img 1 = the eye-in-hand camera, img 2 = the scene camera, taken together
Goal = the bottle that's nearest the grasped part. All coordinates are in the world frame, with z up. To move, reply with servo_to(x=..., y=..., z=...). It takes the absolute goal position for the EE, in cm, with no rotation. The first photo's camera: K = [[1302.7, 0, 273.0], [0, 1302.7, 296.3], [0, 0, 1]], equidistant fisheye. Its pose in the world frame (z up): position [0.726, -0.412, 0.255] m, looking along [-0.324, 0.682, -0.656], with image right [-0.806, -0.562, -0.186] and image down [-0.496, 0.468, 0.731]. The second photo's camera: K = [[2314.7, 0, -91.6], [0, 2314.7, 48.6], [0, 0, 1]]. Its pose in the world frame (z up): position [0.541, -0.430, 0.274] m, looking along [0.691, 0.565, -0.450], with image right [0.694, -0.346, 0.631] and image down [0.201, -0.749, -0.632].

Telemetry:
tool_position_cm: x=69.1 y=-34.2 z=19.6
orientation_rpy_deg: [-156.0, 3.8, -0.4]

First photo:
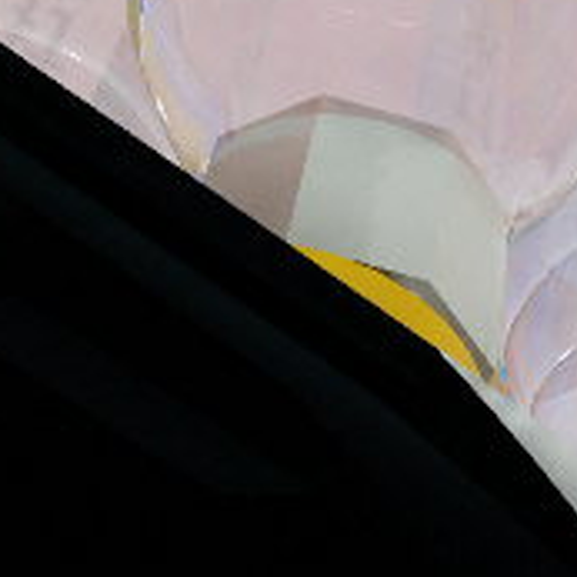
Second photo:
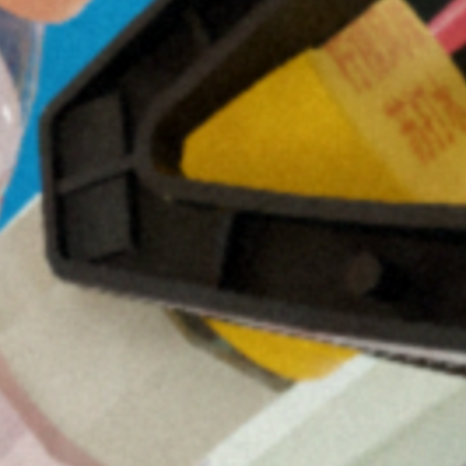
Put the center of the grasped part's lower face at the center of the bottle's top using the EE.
servo_to(x=69.0, y=-34.5, z=19.4)
